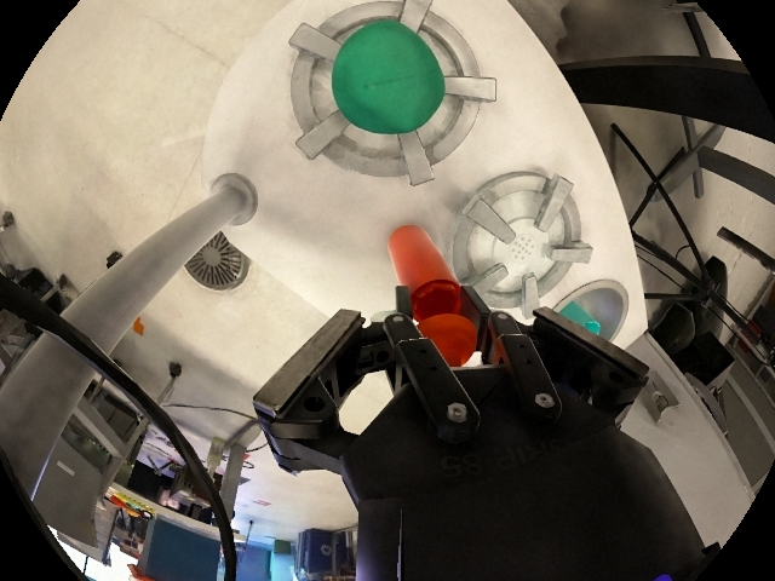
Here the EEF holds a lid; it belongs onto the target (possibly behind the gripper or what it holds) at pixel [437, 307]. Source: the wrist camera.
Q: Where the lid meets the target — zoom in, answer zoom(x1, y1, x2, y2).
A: zoom(360, 230, 510, 380)
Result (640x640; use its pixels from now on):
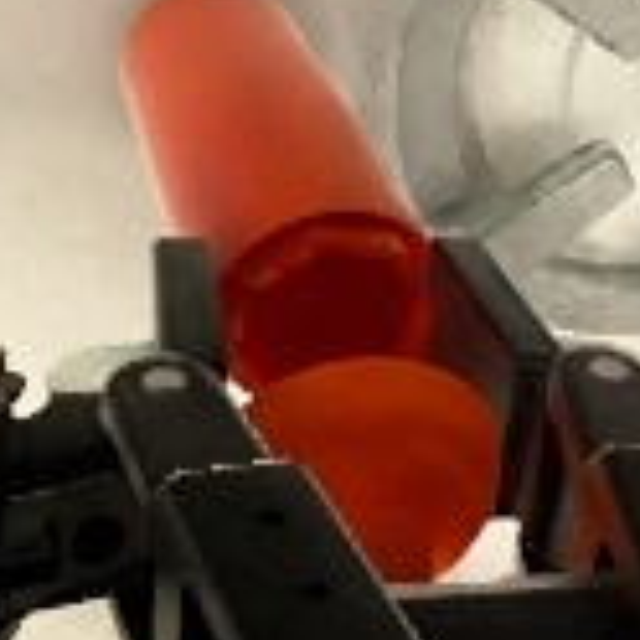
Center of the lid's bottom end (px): (351, 472)
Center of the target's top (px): (332, 332)
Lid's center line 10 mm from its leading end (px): (364, 534)
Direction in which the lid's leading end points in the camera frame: [-0.01, -0.56, 0.83]
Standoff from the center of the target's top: 28.6 mm
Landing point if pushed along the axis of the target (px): (306, 324)
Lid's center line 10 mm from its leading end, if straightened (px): (369, 534)
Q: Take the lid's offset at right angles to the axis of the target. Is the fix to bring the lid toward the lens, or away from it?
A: Away from the lens, 2.6 mm.
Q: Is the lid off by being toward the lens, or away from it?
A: Toward the lens, 2.6 mm.
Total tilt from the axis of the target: 3°
